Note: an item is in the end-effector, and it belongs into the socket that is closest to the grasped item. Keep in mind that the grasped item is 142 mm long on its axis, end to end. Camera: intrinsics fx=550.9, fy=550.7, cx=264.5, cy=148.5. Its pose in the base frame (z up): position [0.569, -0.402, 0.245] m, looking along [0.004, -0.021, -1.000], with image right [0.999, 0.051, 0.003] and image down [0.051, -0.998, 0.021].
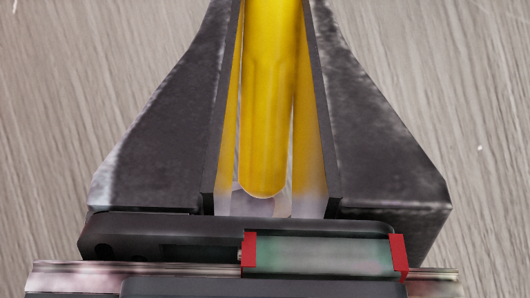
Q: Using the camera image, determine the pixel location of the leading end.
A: (261, 195)
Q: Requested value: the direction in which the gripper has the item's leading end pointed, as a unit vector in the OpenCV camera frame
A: [-0.05, 0.90, 0.43]
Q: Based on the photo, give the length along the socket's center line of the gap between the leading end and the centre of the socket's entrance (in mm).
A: 2.7 mm
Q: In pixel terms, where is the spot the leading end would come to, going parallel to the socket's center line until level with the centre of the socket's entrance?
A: (262, 201)
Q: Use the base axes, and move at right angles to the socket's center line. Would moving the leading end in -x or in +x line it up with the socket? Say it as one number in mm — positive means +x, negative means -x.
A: -6.2
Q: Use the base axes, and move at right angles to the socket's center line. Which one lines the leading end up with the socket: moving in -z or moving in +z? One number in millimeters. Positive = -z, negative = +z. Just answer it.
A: -2.5
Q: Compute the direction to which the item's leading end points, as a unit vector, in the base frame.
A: [0.00, -0.91, -0.41]
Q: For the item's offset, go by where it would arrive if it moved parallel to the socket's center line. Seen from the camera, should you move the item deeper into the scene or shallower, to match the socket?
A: Shallower
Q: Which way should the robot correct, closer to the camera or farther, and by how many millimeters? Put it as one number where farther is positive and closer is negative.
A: -2.7 mm
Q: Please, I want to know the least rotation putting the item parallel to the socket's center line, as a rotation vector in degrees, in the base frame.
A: [4, -2, 3]
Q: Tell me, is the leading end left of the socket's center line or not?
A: No
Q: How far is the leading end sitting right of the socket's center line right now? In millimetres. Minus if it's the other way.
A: 6.4
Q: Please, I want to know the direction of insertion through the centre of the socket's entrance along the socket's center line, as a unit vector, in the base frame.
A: [0.07, -0.88, -0.47]
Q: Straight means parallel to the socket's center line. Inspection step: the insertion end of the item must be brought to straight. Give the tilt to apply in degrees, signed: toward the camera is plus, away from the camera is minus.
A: -4°
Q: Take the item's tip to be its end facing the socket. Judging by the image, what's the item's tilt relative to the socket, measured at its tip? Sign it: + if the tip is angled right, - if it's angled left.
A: -4°
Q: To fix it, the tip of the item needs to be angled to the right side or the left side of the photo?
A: It needs to be angled to the right side.
